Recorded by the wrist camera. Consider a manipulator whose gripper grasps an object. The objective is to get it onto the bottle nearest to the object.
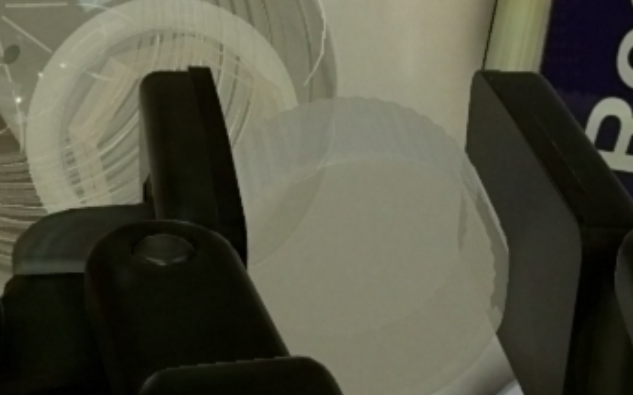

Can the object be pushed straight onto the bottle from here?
Not yet. Tilt the object's rear end 10° right and 14° up in the image, pivoting on its leading end. Shift the object 12.9 mm left and 5.8 mm up in the image. Then slide it straight on.
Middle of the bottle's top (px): [192, 156]
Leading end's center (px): [341, 226]
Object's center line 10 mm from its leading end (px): [357, 274]
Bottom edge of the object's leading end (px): [334, 350]
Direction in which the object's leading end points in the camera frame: [-0.02, -0.38, 0.92]
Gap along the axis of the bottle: 11.4 mm
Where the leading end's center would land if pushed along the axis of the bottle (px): [307, 203]
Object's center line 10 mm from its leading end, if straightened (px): [375, 249]
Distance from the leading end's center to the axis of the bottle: 14.2 mm
